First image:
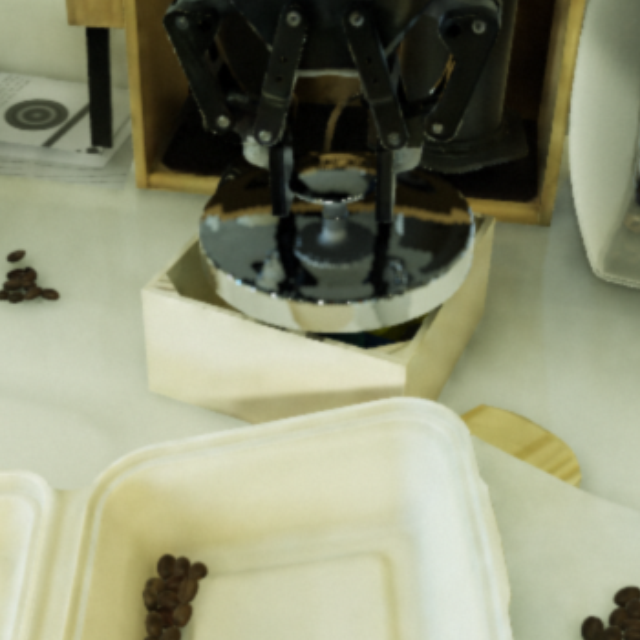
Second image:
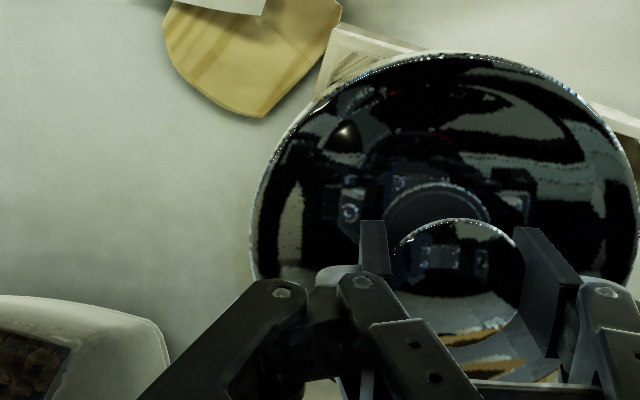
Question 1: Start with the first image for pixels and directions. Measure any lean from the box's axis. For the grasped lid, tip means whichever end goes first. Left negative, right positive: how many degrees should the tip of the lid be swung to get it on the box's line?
-3°
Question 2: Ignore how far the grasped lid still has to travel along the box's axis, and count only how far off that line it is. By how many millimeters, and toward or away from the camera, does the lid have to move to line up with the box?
12 mm away from the camera.
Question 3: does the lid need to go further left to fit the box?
yes
